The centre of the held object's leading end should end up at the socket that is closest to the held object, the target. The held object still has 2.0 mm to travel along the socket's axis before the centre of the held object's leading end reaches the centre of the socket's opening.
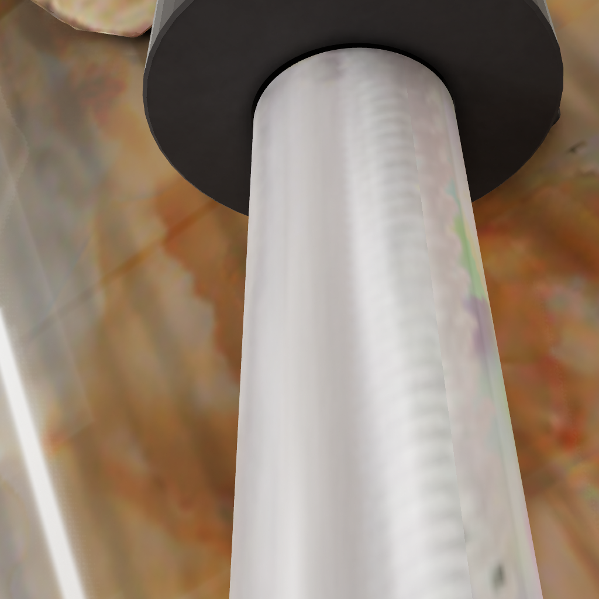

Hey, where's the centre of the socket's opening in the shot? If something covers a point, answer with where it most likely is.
x=353, y=121

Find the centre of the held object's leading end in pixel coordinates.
x=353, y=122

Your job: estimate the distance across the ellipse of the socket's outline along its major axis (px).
205 px

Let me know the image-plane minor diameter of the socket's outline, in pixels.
140 px

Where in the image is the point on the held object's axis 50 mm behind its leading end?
x=367, y=344

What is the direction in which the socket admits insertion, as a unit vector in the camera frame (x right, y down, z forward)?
[-0.03, -0.83, 0.56]

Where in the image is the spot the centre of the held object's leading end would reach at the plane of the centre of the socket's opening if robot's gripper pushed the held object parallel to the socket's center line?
x=353, y=115

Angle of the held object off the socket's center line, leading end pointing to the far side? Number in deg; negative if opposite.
1
